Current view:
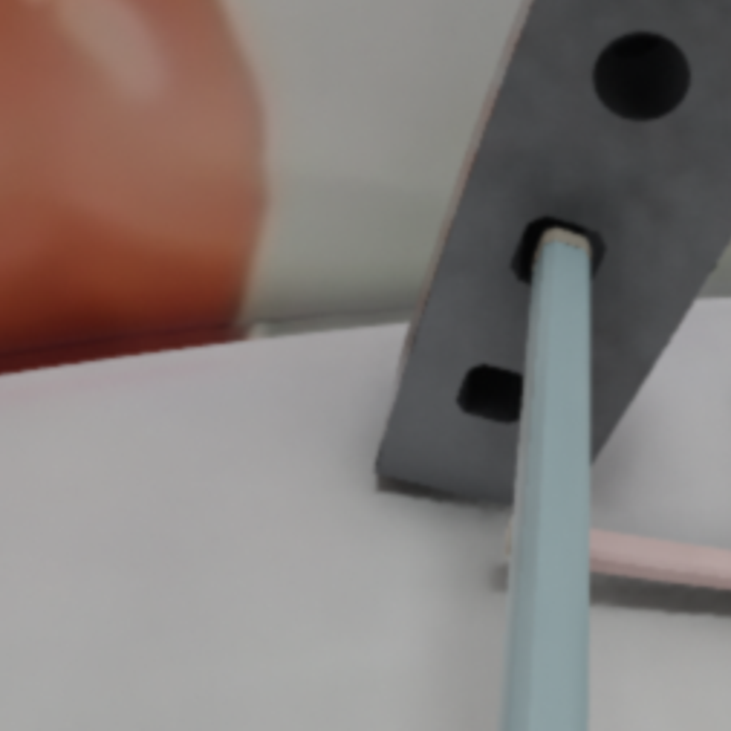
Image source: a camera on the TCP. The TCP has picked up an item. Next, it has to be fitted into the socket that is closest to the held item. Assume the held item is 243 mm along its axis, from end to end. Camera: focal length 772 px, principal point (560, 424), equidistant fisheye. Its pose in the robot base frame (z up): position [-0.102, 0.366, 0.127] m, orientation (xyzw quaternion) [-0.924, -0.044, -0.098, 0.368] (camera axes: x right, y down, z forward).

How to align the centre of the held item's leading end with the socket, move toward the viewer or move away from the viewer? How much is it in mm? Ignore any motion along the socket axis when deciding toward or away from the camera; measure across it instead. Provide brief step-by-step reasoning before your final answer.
Leading end at (562, 248), socket at (558, 257)
Gap along the axis ≈ 4.8 mm
Pushed straight in, it lands at (562, 230)
Its miss has a component of 27.0 px toward the viewer
Scale that way ≈ 5.63 px/mm
Offset = 27.0 / 5.63 = 4.8 mm
Final answer: 4.8 mm away
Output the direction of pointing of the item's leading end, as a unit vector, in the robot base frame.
[0.02, 1.00, -0.04]
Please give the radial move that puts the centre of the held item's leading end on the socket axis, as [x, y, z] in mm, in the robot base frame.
[0.4, 0.0, -4.8]
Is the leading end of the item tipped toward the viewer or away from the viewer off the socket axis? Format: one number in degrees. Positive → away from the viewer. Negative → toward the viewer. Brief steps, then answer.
Leading end at (562, 248)
50 mm back along its center line: (550, 530)
If it were straight, that would be at (557, 545)
The difference has a component of 14.7 px toward the viewer
At about 6.15 px/mm, that's 14.7 / 6.15 = 2.4 mm
Its back end leans asin(2.4 / 50) = 3° that way, so its leading end points away from the viewer
Final answer: +3
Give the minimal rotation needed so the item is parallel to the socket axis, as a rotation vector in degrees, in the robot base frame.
[3, 0, 1]
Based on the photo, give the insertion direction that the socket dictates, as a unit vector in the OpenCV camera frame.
[0.01, -0.73, 0.69]
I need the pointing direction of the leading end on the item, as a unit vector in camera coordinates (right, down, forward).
[0.02, -0.69, 0.72]
